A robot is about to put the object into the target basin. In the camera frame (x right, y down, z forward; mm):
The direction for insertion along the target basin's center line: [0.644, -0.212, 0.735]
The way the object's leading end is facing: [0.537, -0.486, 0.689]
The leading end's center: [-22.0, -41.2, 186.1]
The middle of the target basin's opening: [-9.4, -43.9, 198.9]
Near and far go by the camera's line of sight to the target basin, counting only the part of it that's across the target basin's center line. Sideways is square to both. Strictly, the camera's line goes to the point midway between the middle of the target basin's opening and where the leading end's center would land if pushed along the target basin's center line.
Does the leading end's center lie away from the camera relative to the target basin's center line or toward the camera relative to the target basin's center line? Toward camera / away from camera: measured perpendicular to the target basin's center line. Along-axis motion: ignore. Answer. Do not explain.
away
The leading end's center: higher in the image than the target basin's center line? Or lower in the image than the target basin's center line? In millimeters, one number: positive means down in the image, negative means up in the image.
-1.1
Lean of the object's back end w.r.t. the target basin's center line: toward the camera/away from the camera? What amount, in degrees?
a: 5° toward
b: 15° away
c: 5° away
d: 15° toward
a
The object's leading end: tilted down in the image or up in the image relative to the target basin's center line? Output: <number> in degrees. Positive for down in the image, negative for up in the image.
-16
